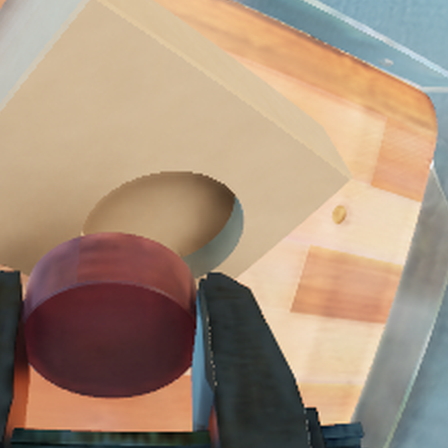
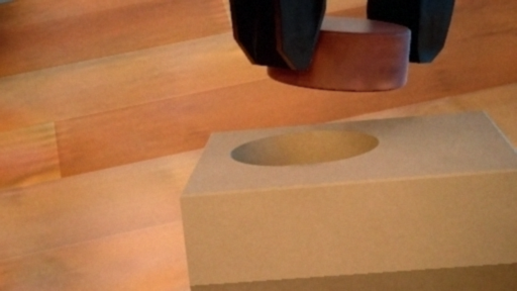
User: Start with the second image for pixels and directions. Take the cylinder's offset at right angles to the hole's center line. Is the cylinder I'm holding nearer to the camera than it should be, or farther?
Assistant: It's farther than it should be.

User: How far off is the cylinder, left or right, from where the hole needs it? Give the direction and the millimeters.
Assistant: 10.8 mm right

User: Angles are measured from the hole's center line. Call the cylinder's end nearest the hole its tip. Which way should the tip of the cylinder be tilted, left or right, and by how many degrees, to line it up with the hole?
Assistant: Right, 9 degrees

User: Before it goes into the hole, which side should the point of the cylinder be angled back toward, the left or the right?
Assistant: It should be angled back toward the right.
